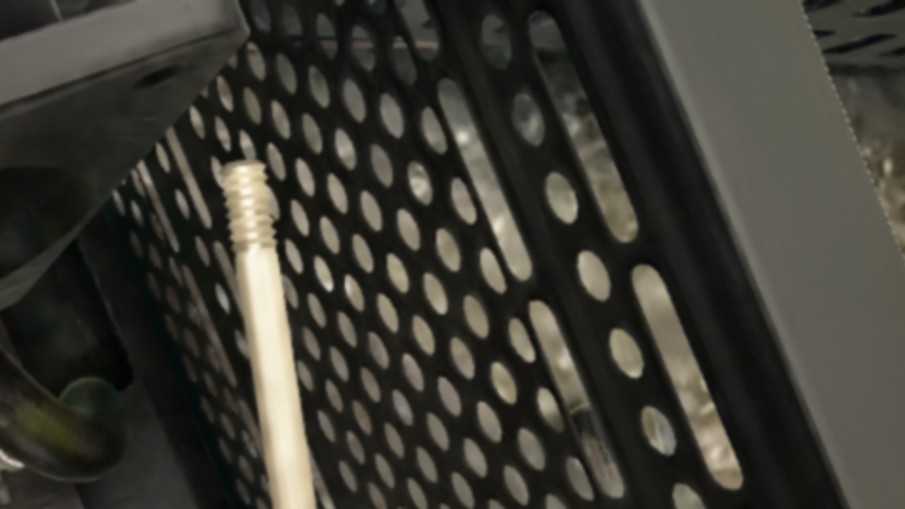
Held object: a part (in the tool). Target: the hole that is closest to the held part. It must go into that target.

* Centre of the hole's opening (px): (157, 76)
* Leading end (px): (241, 162)
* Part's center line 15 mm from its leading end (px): (272, 365)
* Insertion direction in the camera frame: [-0.39, -0.92, -0.04]
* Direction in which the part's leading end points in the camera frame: [-0.15, -0.99, -0.03]
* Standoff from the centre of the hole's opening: 8.4 mm
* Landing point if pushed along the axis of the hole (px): (195, 55)
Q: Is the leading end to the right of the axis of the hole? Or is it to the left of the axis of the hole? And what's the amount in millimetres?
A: 3.2 mm right
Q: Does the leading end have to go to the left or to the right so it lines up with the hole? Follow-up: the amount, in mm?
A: 3.2 mm left
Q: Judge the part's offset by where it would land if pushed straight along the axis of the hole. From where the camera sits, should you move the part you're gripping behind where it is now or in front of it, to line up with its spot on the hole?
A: Behind
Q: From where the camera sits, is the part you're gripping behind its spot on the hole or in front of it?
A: In front
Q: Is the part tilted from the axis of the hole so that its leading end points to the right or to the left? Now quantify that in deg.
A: 14° right
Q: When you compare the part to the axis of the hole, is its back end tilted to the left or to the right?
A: Left
